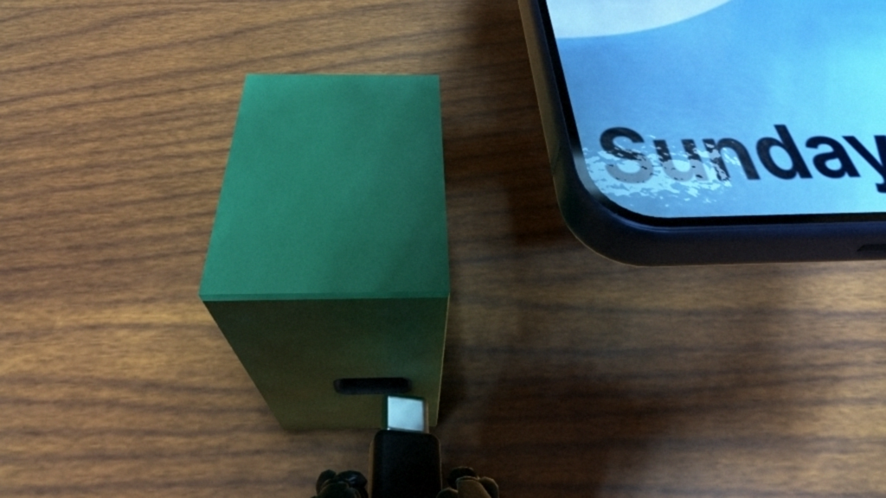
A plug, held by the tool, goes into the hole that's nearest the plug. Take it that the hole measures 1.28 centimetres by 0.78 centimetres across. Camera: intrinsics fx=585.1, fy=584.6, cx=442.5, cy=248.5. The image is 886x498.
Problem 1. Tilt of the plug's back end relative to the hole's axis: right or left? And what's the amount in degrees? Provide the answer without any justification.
0°

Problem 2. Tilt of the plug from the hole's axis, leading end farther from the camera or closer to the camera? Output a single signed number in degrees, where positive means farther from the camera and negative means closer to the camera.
10

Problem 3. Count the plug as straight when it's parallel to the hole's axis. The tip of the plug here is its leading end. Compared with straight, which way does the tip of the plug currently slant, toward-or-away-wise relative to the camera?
Away from the camera

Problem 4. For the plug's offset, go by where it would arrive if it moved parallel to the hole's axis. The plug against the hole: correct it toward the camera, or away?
away

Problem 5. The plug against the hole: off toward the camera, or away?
toward the camera

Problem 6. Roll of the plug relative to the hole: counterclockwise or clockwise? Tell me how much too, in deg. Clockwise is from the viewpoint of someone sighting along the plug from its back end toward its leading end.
15° clockwise

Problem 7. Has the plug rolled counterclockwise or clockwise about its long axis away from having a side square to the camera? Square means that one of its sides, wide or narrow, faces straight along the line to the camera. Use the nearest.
clockwise

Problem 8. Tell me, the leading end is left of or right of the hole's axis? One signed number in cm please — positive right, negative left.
0.57

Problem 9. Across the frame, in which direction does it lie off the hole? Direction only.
right
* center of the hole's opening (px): (373, 386)
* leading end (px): (404, 396)
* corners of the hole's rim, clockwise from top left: (335, 379), (408, 377), (408, 392), (339, 394)
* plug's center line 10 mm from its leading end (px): (404, 450)
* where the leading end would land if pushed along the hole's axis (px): (404, 382)
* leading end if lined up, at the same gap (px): (372, 399)
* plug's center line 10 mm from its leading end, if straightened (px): (405, 454)
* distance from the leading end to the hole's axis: 0.59 cm
